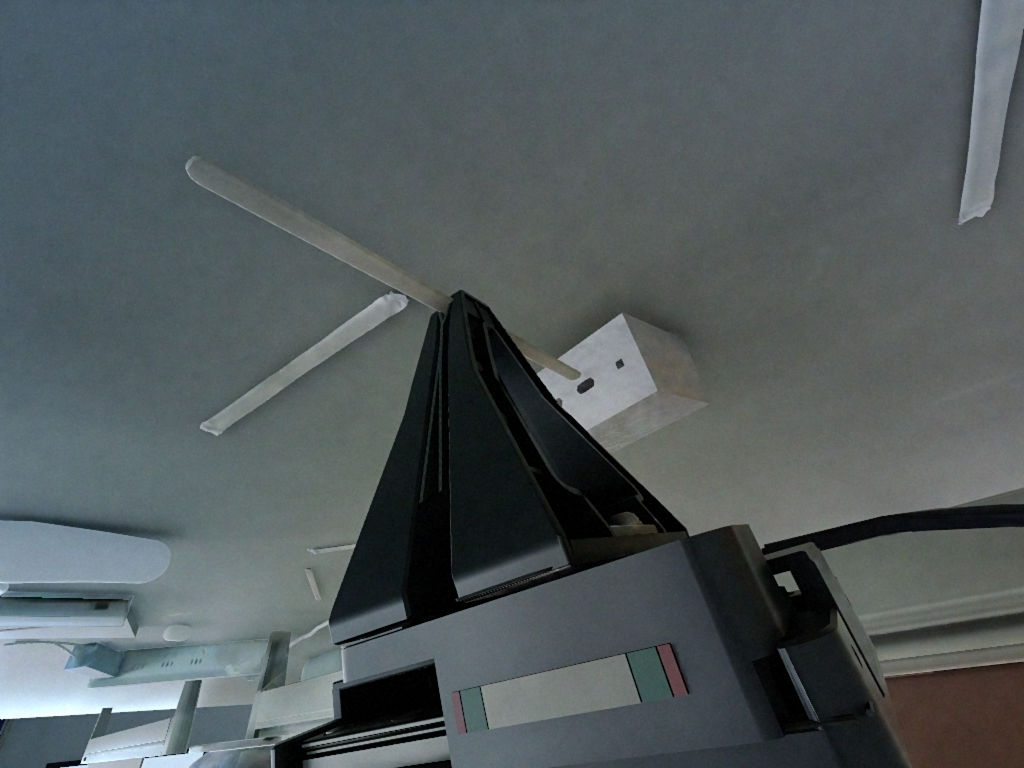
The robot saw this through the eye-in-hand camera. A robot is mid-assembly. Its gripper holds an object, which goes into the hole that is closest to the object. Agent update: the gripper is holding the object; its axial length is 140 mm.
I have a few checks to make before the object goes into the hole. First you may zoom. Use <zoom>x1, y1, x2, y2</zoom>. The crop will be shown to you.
<zoom>500, 330, 610, 440</zoom>
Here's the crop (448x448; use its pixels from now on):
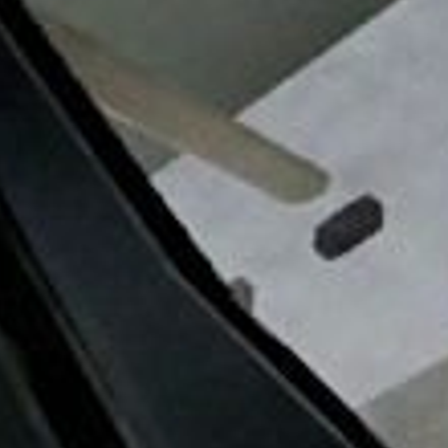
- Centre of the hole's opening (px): [348, 227]
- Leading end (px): [316, 193]
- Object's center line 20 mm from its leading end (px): [217, 139]
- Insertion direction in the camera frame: [0.70, 0.12, 0.70]
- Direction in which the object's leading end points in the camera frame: [0.56, 0.24, 0.79]
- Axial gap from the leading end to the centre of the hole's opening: 4 mm
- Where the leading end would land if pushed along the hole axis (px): [338, 198]

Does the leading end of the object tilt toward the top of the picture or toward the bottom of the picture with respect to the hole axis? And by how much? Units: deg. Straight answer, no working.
8° down

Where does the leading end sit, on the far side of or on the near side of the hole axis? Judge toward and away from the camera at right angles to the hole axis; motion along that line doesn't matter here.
Far side

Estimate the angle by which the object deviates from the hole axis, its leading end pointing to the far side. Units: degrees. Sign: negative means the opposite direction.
+8
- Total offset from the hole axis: 3 mm
